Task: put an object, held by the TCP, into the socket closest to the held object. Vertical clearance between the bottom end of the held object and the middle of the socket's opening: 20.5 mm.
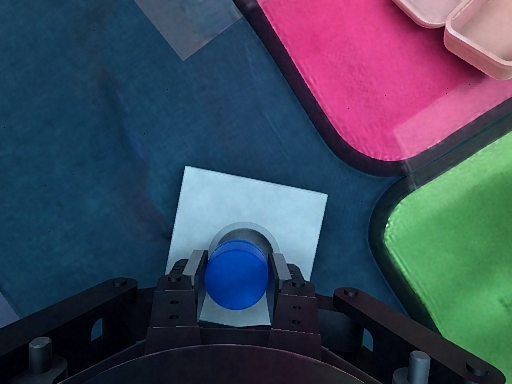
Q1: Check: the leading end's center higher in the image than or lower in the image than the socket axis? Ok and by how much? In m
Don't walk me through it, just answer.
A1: 0.000 m
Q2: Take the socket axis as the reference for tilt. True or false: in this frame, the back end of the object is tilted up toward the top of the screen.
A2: False
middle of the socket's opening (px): (244, 257)
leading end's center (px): (237, 268)
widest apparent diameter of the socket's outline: 60 px
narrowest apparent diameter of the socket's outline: 59 px
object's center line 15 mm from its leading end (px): (236, 279)
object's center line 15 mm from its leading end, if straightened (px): (236, 277)
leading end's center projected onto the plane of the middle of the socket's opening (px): (238, 258)
